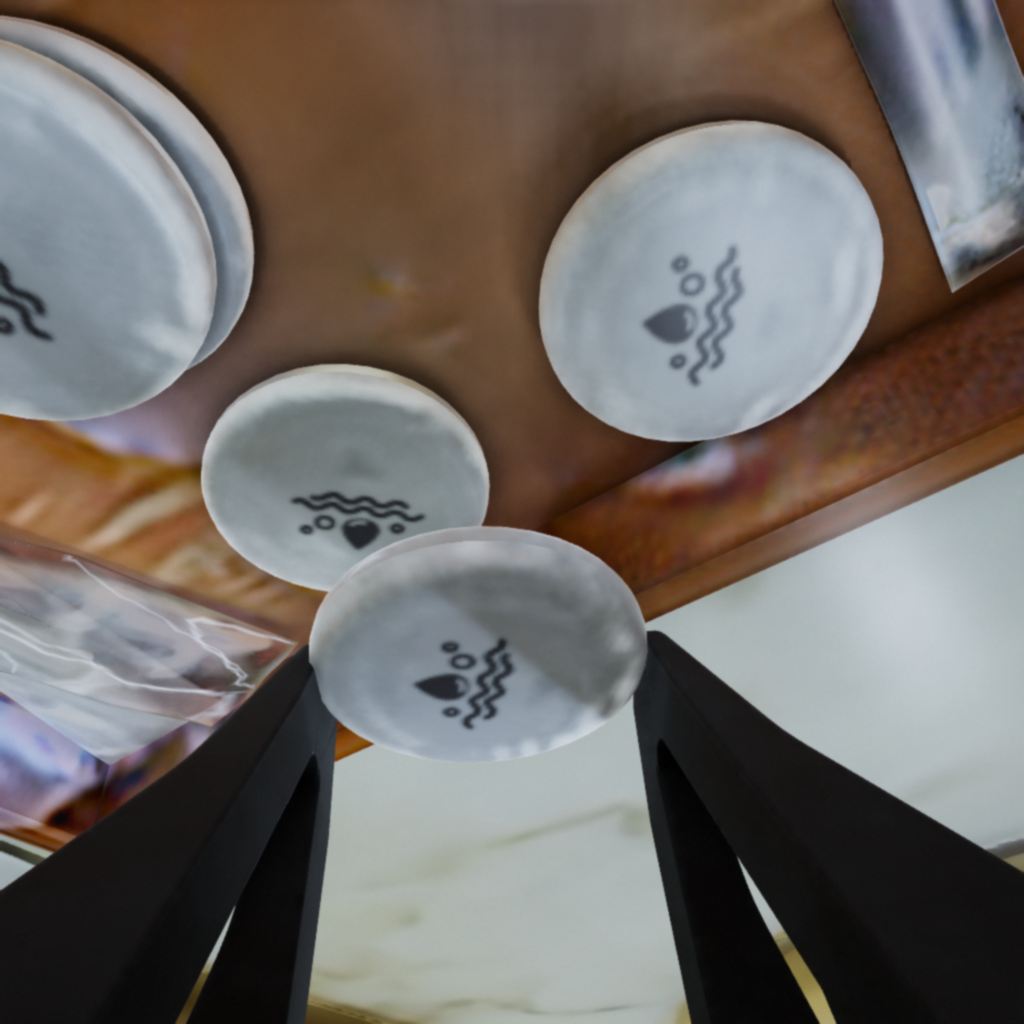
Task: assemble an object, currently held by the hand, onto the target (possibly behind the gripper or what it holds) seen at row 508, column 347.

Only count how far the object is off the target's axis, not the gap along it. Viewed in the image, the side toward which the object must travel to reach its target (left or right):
Left

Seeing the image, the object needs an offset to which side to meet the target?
The left

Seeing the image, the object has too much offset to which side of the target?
The right
